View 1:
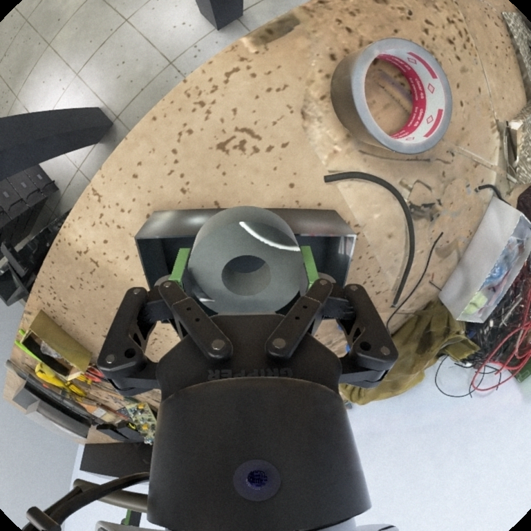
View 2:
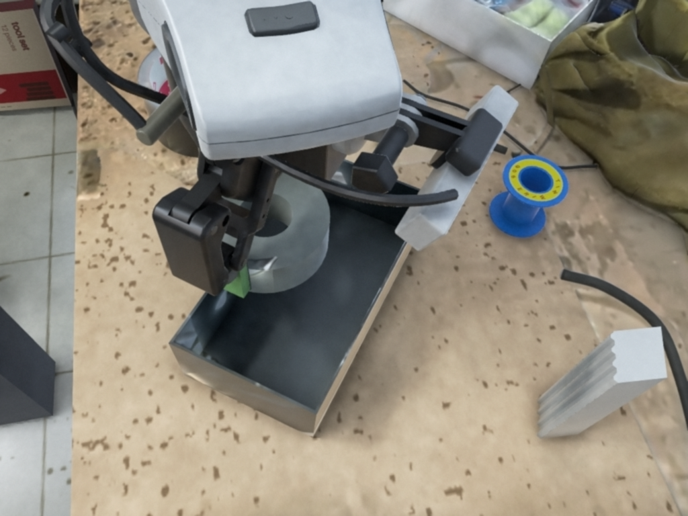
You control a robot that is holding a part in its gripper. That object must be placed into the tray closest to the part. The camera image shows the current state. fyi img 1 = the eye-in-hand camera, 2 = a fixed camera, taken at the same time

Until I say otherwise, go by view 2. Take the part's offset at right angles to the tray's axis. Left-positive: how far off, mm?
29.5 mm
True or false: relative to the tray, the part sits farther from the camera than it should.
True
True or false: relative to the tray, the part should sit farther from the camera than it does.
False
